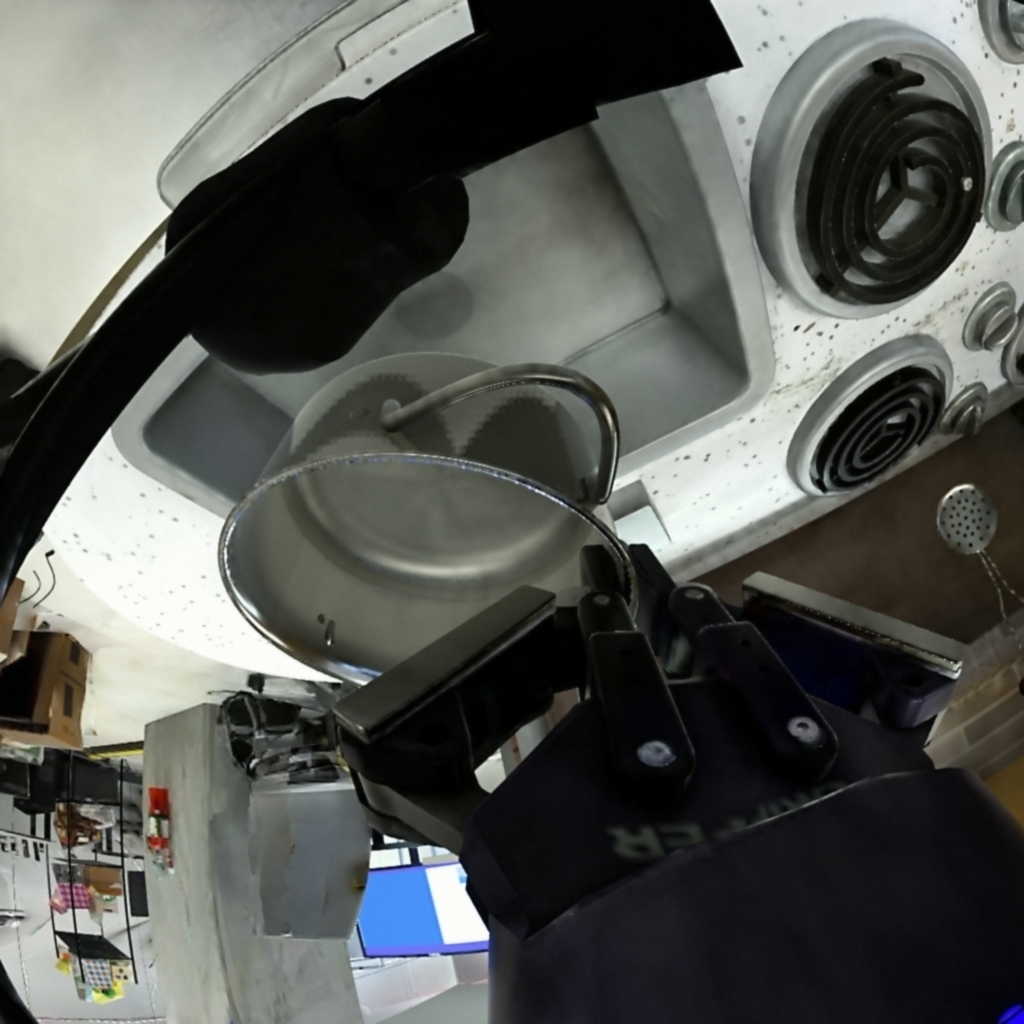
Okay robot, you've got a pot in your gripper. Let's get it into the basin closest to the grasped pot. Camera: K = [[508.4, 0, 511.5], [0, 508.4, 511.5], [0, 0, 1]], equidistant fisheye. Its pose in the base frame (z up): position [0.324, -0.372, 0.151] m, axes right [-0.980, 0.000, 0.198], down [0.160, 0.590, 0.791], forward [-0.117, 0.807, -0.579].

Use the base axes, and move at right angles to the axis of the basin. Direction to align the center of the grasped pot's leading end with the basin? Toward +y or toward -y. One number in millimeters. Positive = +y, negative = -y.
-18

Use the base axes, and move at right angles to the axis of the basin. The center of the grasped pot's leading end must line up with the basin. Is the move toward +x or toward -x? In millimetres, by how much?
11 mm -x

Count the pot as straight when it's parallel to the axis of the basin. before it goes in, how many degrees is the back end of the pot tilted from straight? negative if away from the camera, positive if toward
+8°

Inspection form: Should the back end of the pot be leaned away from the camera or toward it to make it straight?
The back end should be leaned 8° away from the camera.

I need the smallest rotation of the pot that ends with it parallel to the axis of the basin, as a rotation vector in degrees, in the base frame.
[-8, -11, 0]

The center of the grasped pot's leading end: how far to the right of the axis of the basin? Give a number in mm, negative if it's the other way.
-12

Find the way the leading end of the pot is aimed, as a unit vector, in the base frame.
[-0.19, 0.13, -0.97]

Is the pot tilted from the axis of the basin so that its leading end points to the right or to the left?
Right

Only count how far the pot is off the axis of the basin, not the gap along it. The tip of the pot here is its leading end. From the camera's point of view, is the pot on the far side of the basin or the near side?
The far side

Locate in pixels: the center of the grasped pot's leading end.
(440, 478)

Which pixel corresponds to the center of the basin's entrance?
(458, 400)

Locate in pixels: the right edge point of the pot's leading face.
(577, 473)

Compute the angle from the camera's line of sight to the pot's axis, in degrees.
43

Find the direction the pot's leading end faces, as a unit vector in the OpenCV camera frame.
[0.00, -0.72, 0.69]

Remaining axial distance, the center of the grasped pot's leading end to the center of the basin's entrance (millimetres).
22 mm

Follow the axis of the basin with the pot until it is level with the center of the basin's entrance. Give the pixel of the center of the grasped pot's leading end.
(435, 438)

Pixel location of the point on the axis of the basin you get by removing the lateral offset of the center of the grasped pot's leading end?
(466, 440)

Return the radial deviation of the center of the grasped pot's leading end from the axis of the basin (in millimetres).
22
